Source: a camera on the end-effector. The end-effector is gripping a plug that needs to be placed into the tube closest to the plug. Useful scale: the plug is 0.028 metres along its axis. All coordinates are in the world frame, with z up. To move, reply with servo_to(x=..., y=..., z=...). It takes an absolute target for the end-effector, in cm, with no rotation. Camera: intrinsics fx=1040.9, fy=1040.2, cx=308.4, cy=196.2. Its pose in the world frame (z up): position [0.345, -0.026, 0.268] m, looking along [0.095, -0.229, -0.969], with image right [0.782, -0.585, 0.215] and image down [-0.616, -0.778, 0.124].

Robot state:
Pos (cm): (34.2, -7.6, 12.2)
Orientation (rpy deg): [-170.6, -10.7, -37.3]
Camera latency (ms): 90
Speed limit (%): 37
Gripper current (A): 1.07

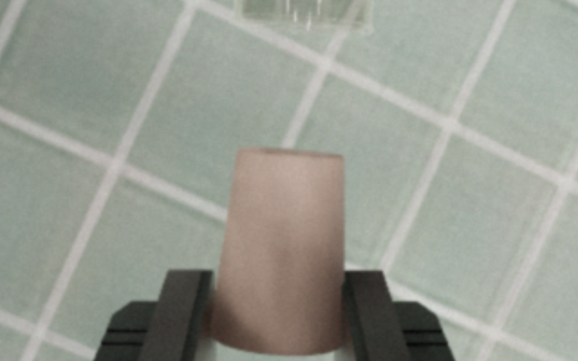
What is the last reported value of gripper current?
1.07 A
